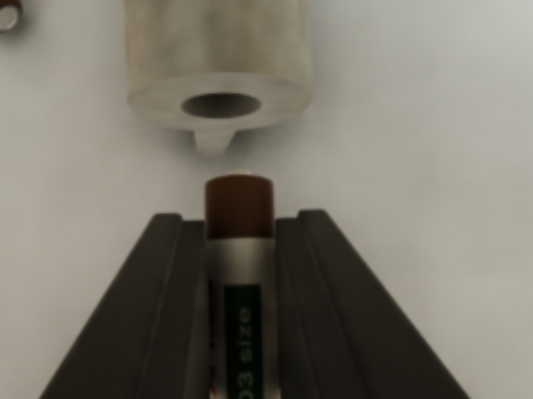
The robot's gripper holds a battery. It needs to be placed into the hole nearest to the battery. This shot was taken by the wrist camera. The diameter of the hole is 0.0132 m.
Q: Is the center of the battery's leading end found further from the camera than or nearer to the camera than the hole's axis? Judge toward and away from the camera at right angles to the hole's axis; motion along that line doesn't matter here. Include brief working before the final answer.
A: Leading end at (238, 171), hole at (221, 106)
Gap along the axis ≈ 12.8 mm
Pushed straight in, it lands at (234, 83)
Its miss has a component of 22.3 px nearer to the camera
Scale that way ≈ 2.19 px/mm
Offset = 22.3 / 2.19 = 10.2 mm
Answer: Nearer
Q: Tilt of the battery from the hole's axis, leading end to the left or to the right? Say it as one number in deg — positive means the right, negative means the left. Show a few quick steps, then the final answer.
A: Leading end at (238, 171)
30 mm back along its center line: (244, 380)
If it were straight, that would be at (247, 379)
The difference has a component of 2.9 px to the left
At about 6.97 px/mm, that's 2.9 / 6.97 = 0.4 mm
Its rear end leans asin(0.4 / 30) = 1° that way, so its leading end points to the right
Answer: 1
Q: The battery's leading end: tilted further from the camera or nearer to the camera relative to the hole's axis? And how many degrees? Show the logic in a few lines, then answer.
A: Leading end at (238, 171)
30 mm back along its center line: (244, 380)
If it were straight, that would be at (247, 379)
The difference has a component of 0.8 px nearer to the camera
At about 1.48 px/mm, that's 0.8 / 1.48 = 0.5 mm
Its rear end leans asin(0.5 / 30) = 1° that way, so its leading end points further from the camera
Answer: Further, 1°
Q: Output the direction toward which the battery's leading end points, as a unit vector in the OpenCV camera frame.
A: [-0.03, -1.00, 0.03]
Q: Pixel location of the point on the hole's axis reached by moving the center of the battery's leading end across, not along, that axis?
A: (224, 184)
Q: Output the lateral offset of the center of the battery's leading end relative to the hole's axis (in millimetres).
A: 10.4 mm
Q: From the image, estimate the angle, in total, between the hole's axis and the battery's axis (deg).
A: 1°
